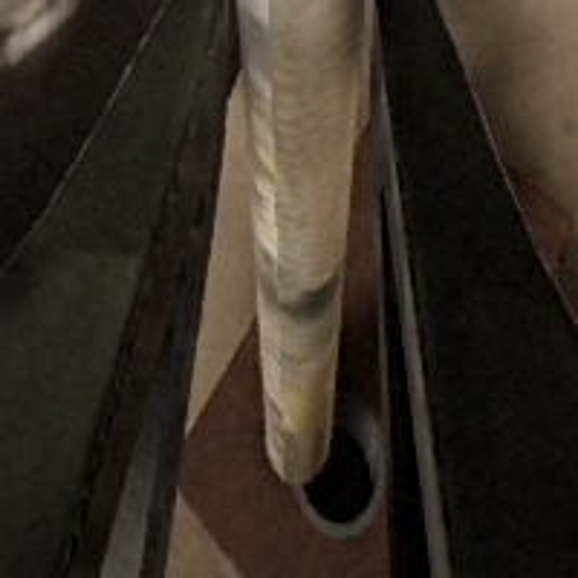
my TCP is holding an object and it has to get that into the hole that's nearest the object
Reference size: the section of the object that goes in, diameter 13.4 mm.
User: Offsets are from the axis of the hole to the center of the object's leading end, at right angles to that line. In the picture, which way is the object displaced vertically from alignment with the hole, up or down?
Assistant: Up
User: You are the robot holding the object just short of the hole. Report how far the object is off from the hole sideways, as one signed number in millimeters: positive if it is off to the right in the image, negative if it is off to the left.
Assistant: -8.3 mm
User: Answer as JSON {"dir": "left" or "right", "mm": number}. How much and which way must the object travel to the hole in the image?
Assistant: {"dir": "right", "mm": 8.3}
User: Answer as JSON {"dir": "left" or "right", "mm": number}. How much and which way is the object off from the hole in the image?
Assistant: {"dir": "left", "mm": 8.3}
